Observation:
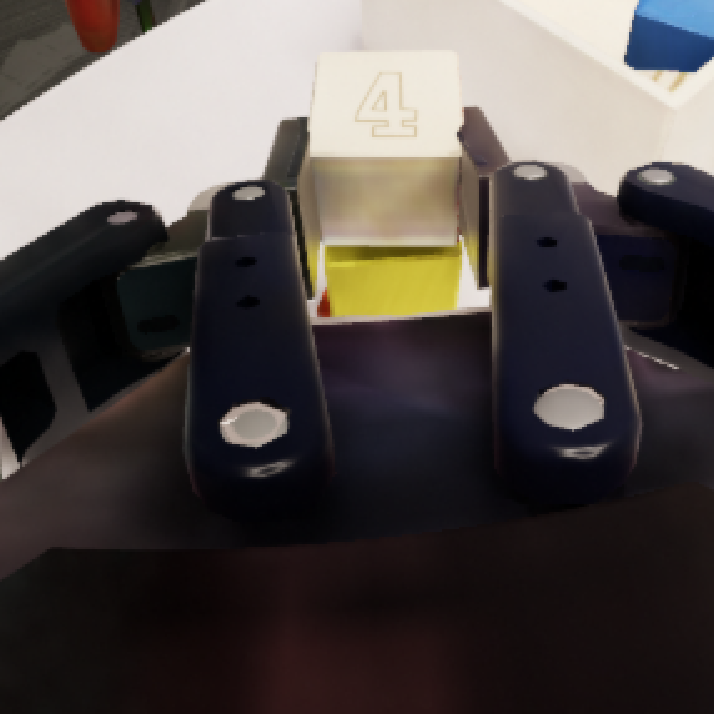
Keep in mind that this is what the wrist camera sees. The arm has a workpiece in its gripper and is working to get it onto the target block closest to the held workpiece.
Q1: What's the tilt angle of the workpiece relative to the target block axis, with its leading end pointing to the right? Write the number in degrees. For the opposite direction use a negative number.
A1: +1

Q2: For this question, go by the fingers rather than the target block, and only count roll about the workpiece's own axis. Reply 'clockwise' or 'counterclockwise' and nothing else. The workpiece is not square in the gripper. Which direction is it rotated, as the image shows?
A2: clockwise

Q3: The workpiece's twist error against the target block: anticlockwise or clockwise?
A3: The twist error is clockwise.

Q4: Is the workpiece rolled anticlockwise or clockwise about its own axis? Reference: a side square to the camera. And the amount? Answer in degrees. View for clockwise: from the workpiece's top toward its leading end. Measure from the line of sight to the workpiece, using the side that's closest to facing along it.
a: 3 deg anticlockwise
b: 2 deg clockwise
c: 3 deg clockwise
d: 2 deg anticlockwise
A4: c

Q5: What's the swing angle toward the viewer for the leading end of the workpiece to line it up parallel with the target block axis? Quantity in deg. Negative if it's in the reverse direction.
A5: +1

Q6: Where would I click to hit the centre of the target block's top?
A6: x=388, y=206

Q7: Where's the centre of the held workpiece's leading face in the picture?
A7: x=390, y=193

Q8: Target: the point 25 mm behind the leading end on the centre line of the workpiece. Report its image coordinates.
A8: x=386, y=111

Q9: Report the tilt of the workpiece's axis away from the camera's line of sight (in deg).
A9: 40 deg

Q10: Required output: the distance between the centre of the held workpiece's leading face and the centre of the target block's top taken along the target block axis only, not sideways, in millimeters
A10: 5 mm

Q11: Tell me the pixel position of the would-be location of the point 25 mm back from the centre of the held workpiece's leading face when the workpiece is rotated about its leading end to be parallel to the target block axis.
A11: x=388, y=110
